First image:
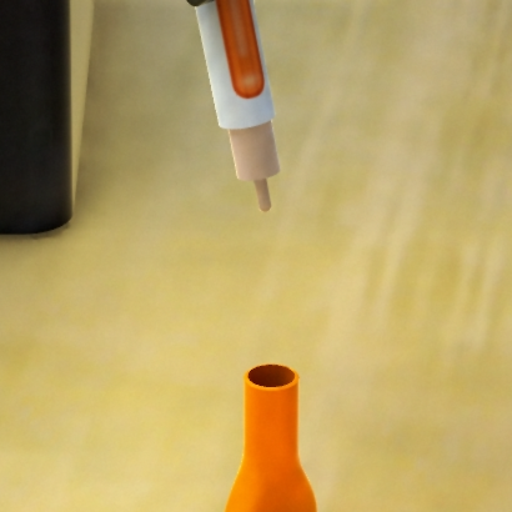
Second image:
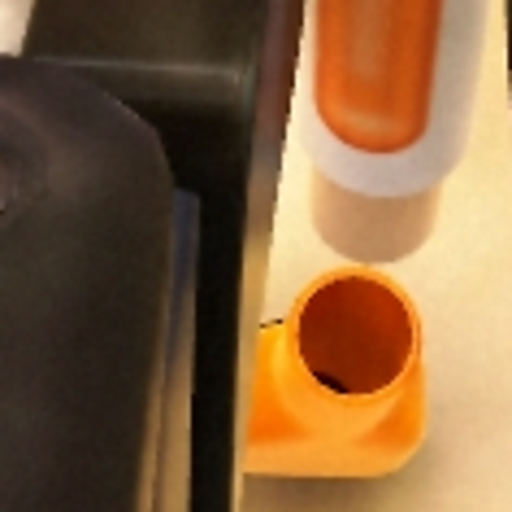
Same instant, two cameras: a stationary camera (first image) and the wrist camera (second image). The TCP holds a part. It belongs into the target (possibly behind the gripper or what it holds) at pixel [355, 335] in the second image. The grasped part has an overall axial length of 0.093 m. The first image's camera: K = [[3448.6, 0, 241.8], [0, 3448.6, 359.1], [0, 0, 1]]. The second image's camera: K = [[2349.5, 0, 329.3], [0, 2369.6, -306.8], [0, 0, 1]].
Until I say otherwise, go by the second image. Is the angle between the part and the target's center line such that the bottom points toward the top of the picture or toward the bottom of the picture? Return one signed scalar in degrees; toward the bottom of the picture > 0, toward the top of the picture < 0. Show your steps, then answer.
Bottom at [367, 255]
20 mm back along its center line: [386, 101]
If it were straight, that would be at [405, 179]
The difference has a component of 80.0 px toward the top of the picture
At about 18.08 px/mm, that's 80.0 / 18.08 = 4.4 mm
Its top leans asin(4.4 / 20) = 13° that way, so its bottom points toward the bottom of the picture
Answer: 13

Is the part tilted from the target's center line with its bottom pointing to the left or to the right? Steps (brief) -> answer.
Bottom at [367, 255]
20 mm back along its center line: [386, 101]
If it were straight, that would be at [405, 179]
The difference has a component of 16.4 px to the left
At about 18.07 px/mm, that's 16.4 / 18.07 = 0.9 mm
Its top leans asin(0.9 / 20) = 3° that way, so its bottom points to the right
Answer: Right

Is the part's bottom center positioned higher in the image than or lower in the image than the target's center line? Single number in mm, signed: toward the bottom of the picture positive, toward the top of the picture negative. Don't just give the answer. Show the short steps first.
Bottom at [367, 255], target at [355, 335]
Gap along the axis ≈ 35.3 mm
Pushed straight in, it lands at [318, 351]
Its miss has a component of 16.9 px toward the bottom of the picture
Scale that way ≈ 13.58 px/mm
Offset = 16.9 / 13.58 = 1.2 mm
Answer: 1.2

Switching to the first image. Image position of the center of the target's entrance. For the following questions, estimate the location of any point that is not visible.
[271, 376]

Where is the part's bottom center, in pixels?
[266, 211]

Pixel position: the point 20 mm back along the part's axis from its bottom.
[246, 107]

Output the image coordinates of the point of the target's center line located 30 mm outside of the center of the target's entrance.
[272, 231]

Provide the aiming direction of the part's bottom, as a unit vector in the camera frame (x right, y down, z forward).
[0.18, 0.92, 0.34]

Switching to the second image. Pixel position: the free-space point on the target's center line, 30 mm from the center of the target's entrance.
[401, 253]

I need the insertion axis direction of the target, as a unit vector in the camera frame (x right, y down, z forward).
[-0.09, 0.42, 0.90]

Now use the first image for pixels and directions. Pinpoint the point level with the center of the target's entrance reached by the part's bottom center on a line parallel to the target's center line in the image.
[264, 383]

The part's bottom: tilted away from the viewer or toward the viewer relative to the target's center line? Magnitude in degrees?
Toward, 8 degrees

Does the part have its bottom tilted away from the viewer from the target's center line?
No

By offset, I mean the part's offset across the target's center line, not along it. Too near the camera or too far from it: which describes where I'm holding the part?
Too near the camera.

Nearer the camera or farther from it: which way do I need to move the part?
Farther from it.

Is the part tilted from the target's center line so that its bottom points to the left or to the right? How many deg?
Right, 10 degrees

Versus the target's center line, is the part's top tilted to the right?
No
